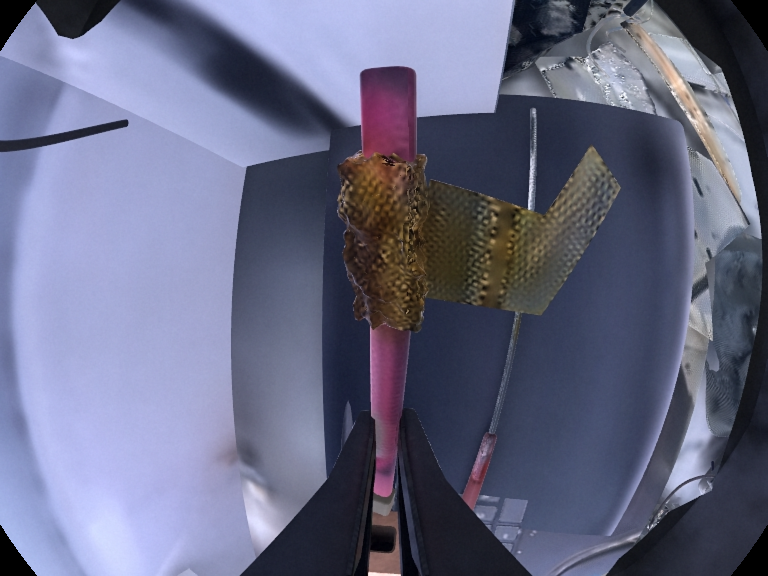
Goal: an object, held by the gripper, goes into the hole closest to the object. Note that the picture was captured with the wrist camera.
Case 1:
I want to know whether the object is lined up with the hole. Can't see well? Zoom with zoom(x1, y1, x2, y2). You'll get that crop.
zoom(310, 430, 430, 550)
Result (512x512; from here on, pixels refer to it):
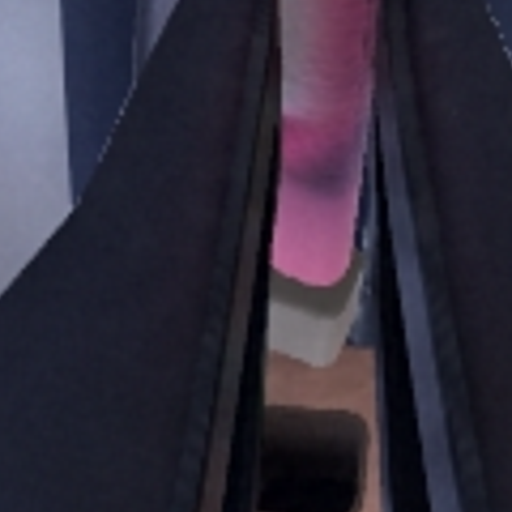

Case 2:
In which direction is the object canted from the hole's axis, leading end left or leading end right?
left

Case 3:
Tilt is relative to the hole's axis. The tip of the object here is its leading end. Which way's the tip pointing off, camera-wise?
Away from the camera.

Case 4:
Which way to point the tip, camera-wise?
Toward the camera.

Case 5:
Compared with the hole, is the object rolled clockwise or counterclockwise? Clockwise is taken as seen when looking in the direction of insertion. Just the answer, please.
clockwise

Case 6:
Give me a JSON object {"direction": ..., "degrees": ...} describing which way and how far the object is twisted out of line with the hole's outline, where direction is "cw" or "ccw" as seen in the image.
{"direction": "cw", "degrees": 18}

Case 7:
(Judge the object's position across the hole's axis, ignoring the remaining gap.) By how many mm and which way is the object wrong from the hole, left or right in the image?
4.0 mm right

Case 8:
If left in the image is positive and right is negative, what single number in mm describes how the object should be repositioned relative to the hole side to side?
+4.0 mm

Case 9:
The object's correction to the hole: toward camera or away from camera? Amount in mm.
Toward camera, 14.2 mm.

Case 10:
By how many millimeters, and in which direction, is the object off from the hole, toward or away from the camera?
14.2 mm away from the camera
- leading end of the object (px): (308, 326)
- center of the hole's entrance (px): (297, 464)
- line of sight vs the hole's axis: 16°
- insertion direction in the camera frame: [0.04, 0.88, 0.47]
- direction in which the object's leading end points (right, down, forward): [-0.02, 0.84, 0.54]
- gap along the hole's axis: 0.0166 m
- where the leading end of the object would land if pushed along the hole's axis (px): (313, 368)
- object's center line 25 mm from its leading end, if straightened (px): (298, 247)
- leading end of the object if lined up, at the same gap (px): (290, 430)
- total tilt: 6°
